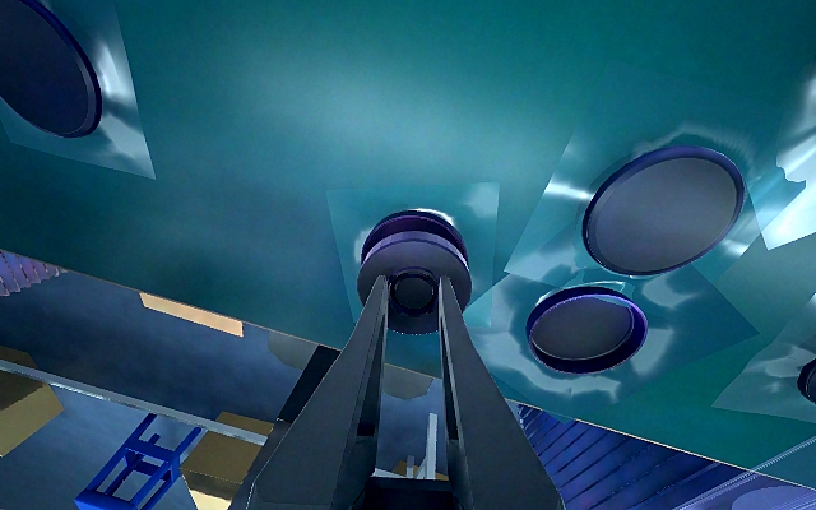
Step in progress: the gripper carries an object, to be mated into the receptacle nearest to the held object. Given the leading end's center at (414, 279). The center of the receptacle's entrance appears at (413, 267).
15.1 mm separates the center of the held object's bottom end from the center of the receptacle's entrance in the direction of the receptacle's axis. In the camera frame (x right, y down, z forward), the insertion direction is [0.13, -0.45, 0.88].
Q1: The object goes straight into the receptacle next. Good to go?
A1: Not yet. Tilt the object's rear end 5° to the left, pivoting on its leading end. Move the object 2.0 mm to the left and 1.9 mm away from the viewer. Then slide it straight in.
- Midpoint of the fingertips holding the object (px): (413, 282)
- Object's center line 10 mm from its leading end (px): (414, 290)
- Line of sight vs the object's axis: 32°
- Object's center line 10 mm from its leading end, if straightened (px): (412, 290)
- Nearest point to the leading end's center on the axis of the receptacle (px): (410, 281)
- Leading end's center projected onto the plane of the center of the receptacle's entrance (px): (417, 264)
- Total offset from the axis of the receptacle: 2.7 mm
